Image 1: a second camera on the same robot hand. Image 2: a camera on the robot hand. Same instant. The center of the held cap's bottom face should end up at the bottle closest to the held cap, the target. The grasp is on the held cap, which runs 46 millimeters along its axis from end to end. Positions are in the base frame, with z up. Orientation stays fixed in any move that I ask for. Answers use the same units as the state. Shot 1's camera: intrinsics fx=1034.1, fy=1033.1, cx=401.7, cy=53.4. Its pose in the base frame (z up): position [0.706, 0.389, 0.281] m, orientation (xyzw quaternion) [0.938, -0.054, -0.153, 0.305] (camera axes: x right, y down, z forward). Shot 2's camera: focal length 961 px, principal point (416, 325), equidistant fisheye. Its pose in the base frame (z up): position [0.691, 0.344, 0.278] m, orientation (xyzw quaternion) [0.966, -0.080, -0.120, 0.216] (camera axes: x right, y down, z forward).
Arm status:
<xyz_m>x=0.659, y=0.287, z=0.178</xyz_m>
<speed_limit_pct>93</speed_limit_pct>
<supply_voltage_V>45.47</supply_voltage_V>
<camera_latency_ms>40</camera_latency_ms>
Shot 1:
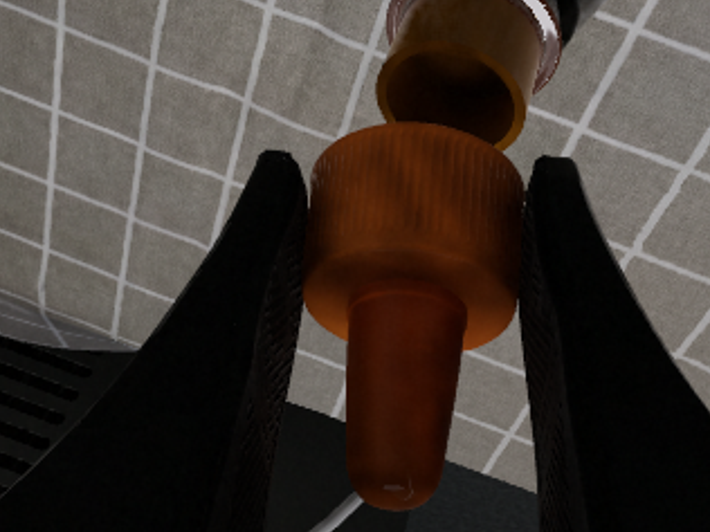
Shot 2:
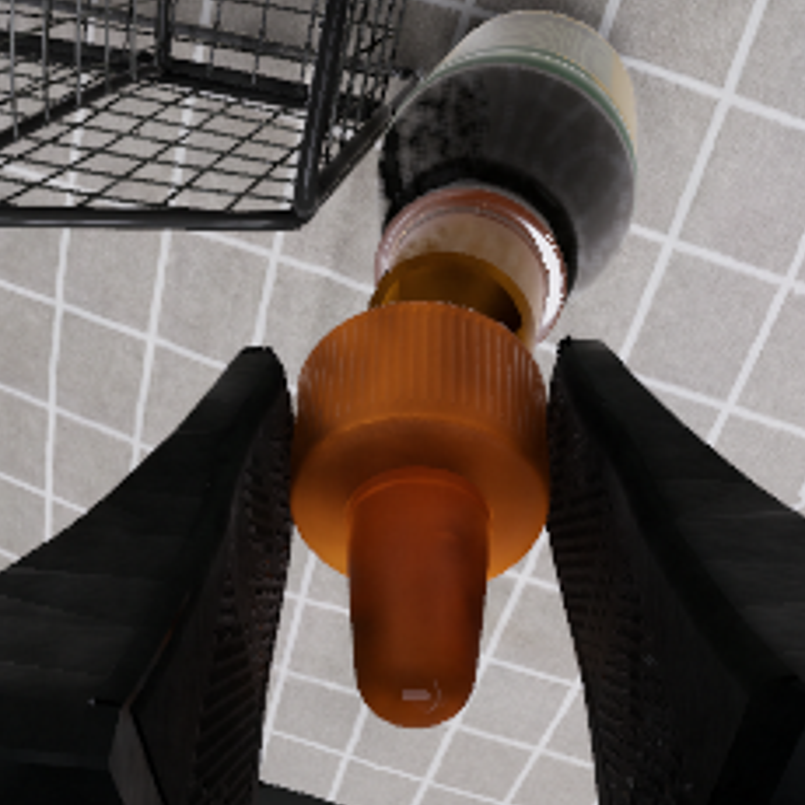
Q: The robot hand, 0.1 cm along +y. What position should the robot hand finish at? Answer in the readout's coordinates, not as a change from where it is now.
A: x=0.659, y=0.288, z=0.178
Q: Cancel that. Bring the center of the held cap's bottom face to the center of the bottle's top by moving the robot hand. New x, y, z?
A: x=0.659, y=0.287, z=0.158
